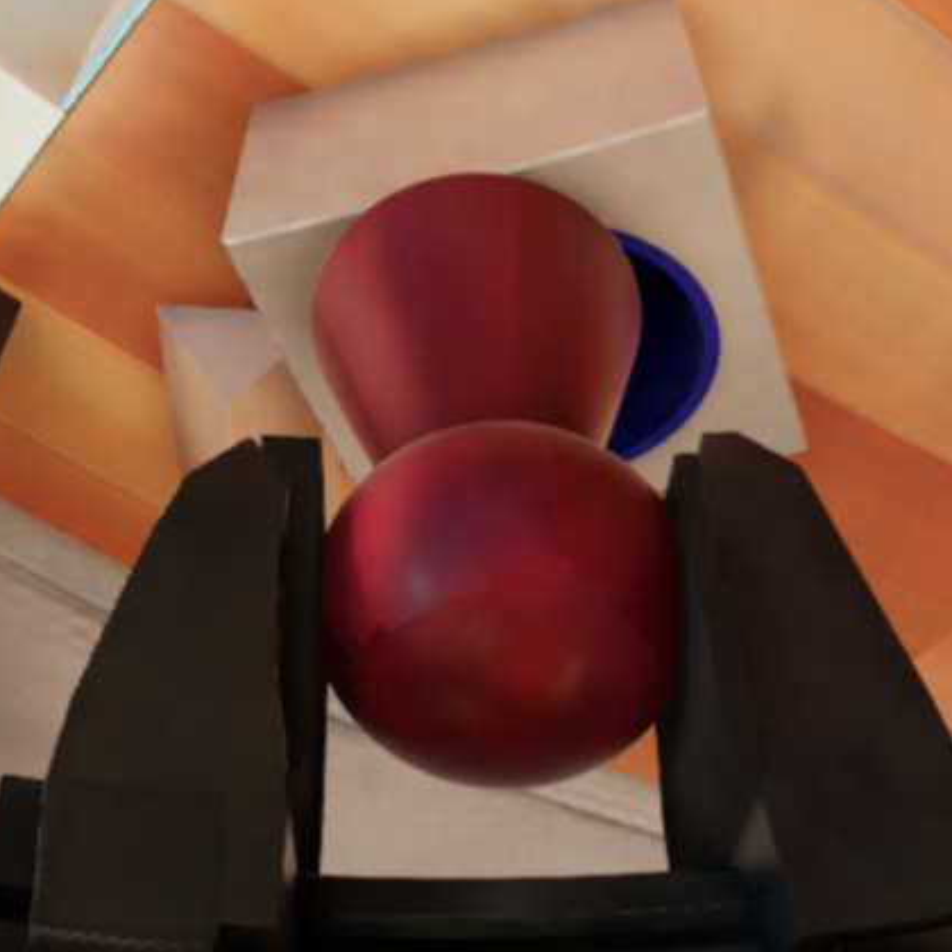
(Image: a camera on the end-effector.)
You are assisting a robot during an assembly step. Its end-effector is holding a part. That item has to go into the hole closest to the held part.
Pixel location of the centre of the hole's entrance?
(540, 362)
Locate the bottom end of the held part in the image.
(475, 320)
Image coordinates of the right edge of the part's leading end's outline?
(639, 307)
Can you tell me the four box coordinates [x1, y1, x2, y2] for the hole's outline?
[376, 235, 703, 471]
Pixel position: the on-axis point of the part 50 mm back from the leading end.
(496, 564)
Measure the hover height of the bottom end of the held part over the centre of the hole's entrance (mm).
5 mm
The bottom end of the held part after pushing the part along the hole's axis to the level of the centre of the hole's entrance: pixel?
(475, 292)
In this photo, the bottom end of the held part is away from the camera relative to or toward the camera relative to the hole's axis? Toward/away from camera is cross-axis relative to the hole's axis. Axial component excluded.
Toward
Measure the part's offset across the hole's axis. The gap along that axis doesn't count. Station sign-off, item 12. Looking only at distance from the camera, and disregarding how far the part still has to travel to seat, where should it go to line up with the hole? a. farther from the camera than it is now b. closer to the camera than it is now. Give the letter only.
a
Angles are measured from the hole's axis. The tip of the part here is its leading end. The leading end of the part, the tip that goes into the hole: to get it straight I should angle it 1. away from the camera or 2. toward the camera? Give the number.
2
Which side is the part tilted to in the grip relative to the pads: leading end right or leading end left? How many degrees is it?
0°
